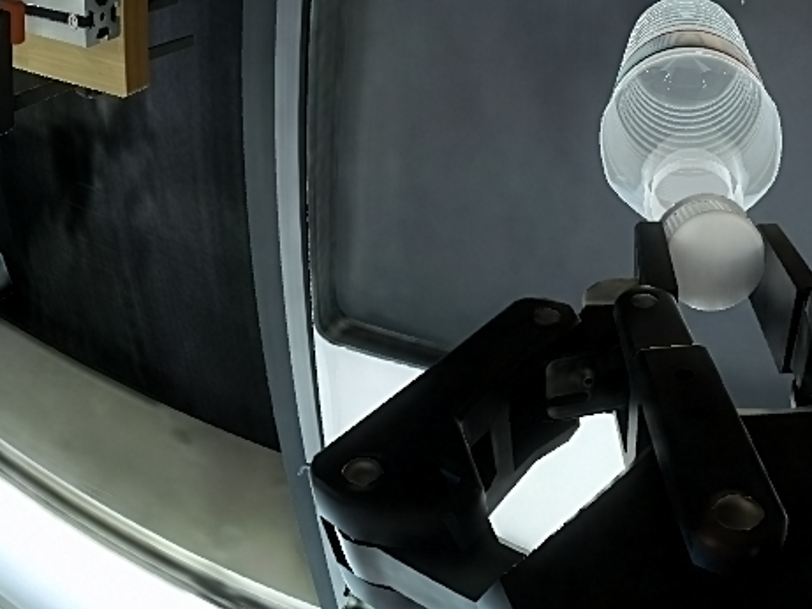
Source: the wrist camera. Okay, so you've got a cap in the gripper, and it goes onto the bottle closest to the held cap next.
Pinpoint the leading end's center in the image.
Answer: [703, 243]

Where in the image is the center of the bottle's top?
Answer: [692, 205]

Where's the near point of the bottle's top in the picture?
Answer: [690, 166]

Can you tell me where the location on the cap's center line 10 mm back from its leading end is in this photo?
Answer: [710, 255]

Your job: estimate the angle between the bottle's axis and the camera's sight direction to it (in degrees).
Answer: 26

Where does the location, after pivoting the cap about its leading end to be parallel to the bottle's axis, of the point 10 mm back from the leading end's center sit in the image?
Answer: [704, 263]

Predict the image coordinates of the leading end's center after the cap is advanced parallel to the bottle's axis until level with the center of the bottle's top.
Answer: [703, 232]

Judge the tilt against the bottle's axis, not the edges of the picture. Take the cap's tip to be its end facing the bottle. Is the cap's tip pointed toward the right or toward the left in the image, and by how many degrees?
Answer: Toward the left, 10°

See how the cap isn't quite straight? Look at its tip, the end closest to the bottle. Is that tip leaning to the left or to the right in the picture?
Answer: Left

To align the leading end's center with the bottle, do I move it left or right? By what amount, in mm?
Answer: 3 mm left

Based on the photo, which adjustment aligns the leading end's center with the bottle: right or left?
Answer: Left

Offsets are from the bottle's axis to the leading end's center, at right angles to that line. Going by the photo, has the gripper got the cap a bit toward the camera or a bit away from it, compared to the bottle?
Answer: A bit away from the camera, 8 mm.

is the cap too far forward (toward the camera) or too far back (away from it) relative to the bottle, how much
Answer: too far back, 8 mm

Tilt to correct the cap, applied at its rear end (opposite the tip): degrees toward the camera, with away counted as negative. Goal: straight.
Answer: -13°
